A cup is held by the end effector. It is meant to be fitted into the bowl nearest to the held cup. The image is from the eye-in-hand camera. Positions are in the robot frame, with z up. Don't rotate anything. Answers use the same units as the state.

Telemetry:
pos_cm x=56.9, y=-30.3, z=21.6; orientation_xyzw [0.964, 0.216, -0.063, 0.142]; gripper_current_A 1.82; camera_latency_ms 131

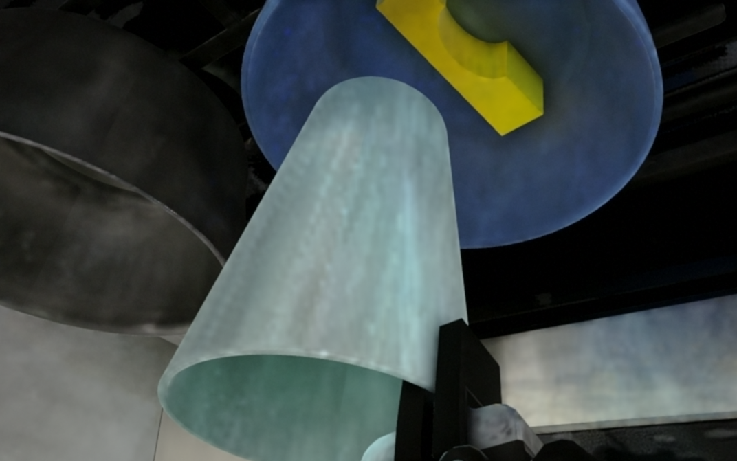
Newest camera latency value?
131 ms
